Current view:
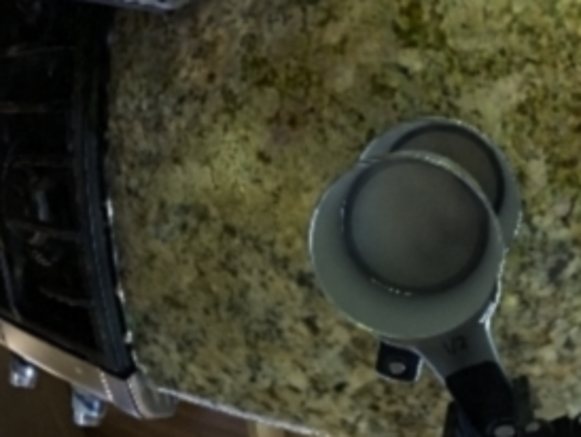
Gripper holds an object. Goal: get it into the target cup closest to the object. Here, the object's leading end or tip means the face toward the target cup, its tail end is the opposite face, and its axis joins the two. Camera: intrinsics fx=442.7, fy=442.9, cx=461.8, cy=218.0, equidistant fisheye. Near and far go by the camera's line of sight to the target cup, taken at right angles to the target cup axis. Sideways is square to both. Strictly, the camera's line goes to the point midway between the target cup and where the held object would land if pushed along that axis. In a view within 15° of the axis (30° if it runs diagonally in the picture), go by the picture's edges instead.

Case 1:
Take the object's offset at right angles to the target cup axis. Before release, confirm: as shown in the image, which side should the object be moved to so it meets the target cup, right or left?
Right
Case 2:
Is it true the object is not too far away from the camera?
No
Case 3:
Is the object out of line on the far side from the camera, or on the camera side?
On the far side from the camera, 4.3 mm.
